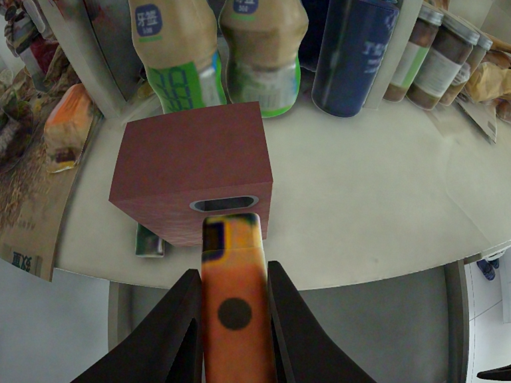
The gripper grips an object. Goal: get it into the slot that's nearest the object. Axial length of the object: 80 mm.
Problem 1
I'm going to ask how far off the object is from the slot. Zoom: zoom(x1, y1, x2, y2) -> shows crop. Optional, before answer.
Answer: zoom(90, 93, 380, 383)
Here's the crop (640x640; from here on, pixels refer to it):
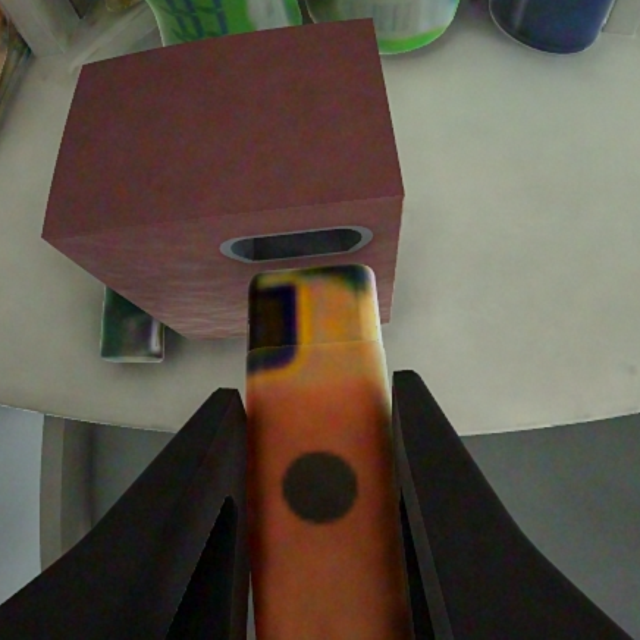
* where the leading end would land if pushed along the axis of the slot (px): (309, 250)
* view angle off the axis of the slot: 67°
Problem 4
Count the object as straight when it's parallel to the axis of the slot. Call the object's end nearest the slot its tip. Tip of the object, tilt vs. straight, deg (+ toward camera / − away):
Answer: -9°
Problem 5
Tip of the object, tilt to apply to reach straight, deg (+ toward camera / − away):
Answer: 9°
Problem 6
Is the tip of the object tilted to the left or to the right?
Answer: The tip is tilted to the right.
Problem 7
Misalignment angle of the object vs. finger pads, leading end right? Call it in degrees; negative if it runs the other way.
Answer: -3
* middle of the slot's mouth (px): (296, 245)
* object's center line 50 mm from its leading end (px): (330, 575)
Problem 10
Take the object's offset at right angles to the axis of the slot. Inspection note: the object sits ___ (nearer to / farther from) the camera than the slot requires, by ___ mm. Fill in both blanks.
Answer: Farther from, 2.4 mm
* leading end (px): (311, 277)
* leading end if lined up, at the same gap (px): (298, 274)
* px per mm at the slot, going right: 5.6
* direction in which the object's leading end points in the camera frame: [-0.09, -0.81, 0.58]
